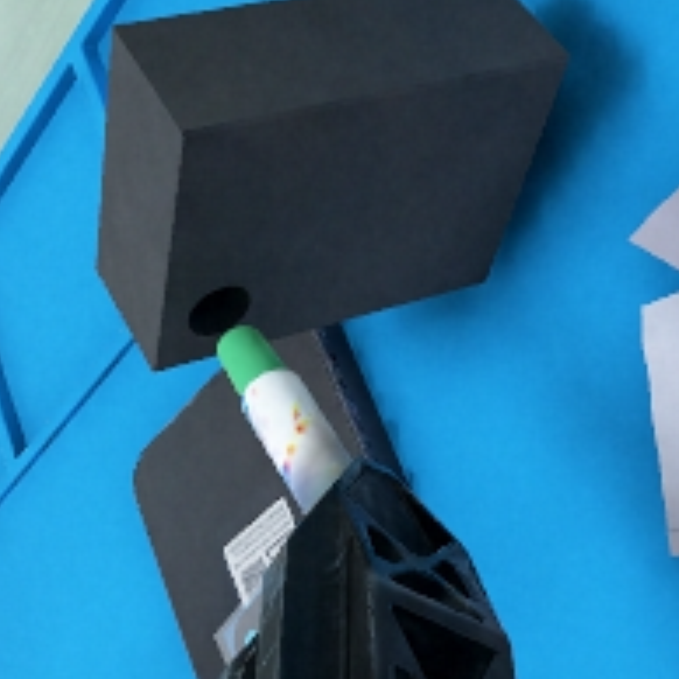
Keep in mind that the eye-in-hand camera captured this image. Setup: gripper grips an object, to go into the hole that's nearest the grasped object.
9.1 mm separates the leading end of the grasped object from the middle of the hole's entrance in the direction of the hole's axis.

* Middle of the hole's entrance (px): (219, 311)
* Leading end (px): (237, 341)
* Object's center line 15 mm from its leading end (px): (278, 408)
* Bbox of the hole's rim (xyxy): [188, 286, 250, 335]
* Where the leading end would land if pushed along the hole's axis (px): (211, 299)
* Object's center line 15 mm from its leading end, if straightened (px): (282, 415)
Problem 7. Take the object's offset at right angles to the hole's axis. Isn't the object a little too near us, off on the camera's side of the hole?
Yes
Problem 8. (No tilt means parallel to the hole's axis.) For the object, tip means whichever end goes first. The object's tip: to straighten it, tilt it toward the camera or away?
Toward, by 8°.
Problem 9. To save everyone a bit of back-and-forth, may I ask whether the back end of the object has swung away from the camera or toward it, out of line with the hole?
Toward
